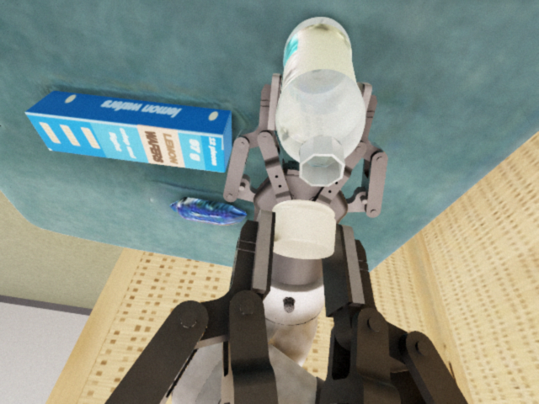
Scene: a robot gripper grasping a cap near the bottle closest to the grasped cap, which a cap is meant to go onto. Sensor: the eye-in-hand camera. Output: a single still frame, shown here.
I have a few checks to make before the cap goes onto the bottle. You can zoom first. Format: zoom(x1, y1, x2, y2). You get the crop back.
zoom(230, 120, 380, 270)
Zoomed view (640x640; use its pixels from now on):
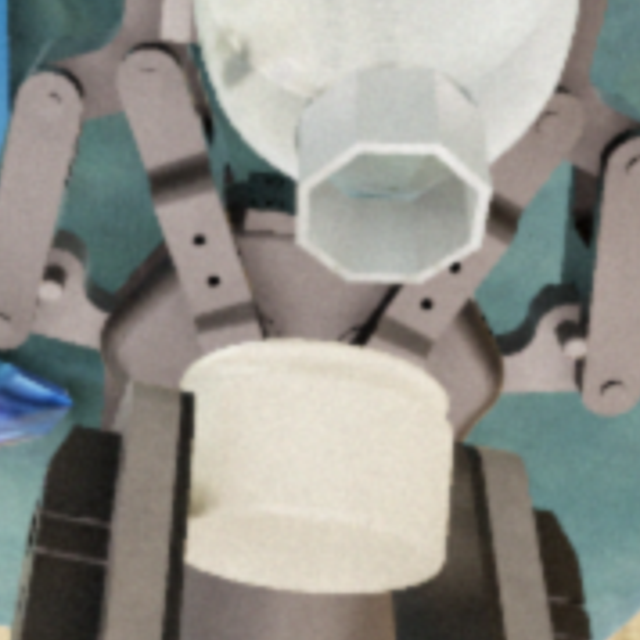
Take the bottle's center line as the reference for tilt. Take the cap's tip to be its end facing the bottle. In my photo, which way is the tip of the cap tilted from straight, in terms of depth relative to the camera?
Toward the camera
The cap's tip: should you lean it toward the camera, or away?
away
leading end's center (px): [312, 396]
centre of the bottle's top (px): [390, 217]
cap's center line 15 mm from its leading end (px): [302, 524]
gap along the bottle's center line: 29.2 mm
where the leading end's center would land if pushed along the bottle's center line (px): [315, 220]
